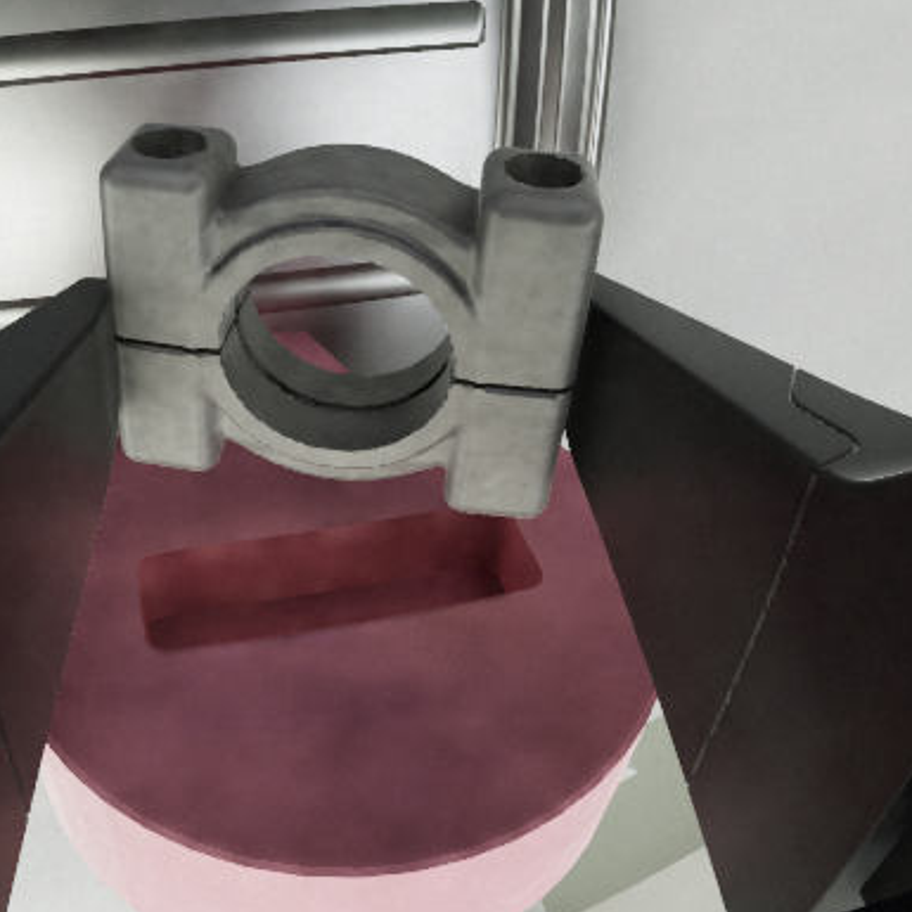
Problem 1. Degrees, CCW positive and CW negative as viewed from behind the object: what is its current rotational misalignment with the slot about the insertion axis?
-23°

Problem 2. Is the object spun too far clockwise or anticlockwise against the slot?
clockwise

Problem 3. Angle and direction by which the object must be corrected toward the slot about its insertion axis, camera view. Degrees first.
23° counterclockwise

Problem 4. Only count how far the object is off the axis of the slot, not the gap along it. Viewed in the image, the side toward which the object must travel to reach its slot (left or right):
Right

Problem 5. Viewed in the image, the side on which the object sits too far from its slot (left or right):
Left

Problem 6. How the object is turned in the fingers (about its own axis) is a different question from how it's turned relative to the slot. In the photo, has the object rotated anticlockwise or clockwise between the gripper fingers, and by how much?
It has rotated 13° clockwise between the fingers.

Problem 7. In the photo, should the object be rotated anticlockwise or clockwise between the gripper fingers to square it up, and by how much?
It should be rotated 13° anticlockwise between the fingers.
